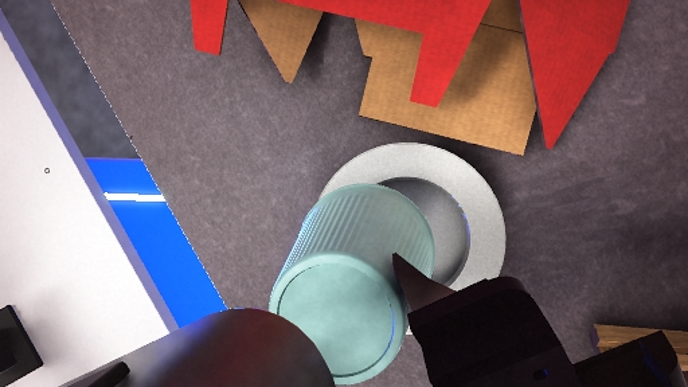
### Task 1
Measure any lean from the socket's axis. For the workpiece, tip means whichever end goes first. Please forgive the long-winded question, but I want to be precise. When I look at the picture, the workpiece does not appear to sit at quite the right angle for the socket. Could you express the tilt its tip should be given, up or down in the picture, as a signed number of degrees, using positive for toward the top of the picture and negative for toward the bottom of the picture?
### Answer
-4°
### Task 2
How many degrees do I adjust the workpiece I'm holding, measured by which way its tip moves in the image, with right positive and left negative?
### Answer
-2°
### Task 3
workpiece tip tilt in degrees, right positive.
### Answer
2
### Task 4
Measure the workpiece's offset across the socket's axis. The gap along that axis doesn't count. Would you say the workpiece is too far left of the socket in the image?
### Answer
Yes
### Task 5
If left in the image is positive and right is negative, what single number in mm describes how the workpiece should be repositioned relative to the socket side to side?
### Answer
-25 mm
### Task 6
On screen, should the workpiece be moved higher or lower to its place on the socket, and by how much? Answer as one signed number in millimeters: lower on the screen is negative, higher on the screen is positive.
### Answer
+2 mm
